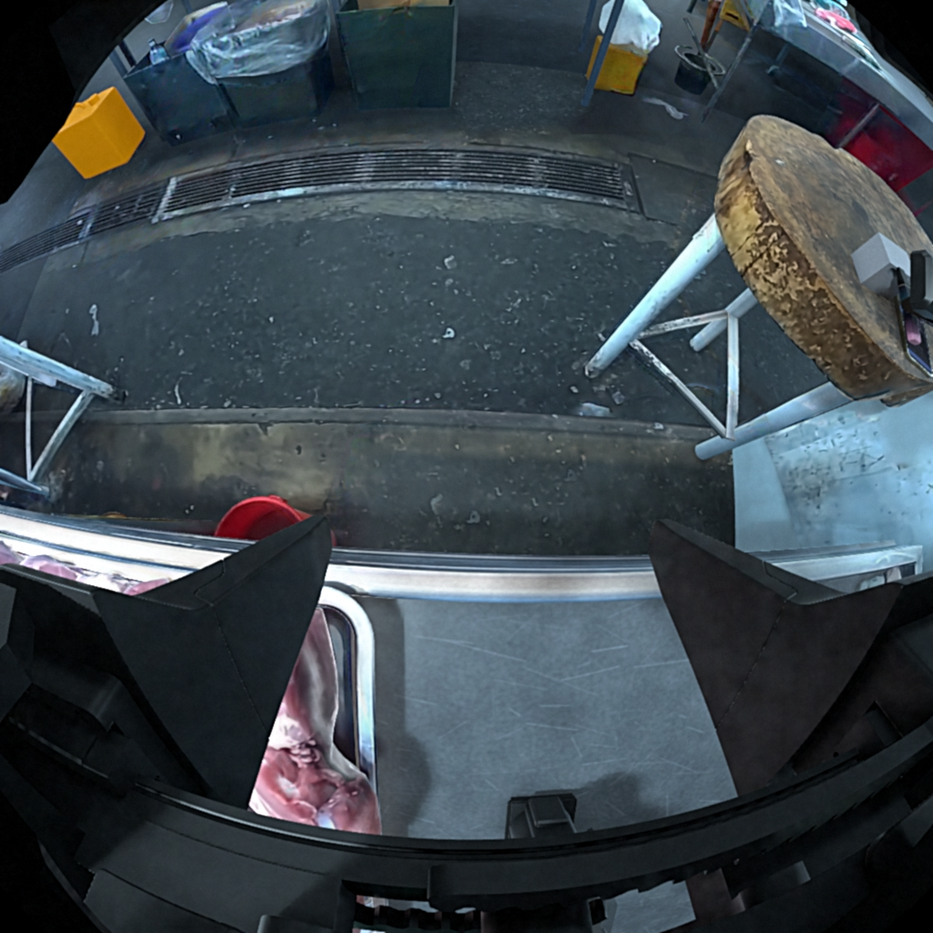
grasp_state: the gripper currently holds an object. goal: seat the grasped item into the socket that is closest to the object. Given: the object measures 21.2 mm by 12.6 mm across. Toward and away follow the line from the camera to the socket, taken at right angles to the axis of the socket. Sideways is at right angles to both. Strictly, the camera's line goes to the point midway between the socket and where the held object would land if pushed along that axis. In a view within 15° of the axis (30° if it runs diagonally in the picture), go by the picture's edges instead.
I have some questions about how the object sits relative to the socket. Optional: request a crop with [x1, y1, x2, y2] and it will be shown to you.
[833, 230, 933, 330]
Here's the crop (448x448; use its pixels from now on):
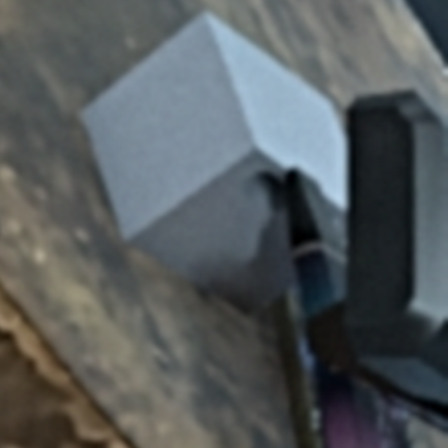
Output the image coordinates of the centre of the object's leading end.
[301, 176]
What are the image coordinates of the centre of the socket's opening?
[270, 191]
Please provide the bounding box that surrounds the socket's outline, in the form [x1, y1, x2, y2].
[239, 170, 299, 211]
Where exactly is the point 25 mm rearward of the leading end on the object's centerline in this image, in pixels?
[319, 255]
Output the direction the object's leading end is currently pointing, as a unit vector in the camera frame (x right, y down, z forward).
[0.12, -0.99, 0.04]
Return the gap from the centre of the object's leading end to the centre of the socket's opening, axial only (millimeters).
0.8
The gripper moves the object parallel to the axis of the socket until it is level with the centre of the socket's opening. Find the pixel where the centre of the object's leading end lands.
[300, 173]
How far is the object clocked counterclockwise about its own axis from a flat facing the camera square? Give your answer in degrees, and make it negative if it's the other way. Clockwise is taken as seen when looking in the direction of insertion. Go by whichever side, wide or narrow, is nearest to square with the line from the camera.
29.6
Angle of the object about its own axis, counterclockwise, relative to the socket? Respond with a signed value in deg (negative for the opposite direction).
0.3
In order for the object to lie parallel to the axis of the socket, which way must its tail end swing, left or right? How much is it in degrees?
6.1° right
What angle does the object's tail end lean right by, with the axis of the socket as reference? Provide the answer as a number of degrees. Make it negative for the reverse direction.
-6.1
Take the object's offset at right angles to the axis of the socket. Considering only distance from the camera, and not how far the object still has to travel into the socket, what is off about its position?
It is too close to the camera
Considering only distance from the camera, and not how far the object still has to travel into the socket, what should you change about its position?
Move it farther from the camera
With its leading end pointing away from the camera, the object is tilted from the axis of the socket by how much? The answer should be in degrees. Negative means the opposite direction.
-4.0
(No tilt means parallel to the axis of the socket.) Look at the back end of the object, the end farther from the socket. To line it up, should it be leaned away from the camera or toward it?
Toward it
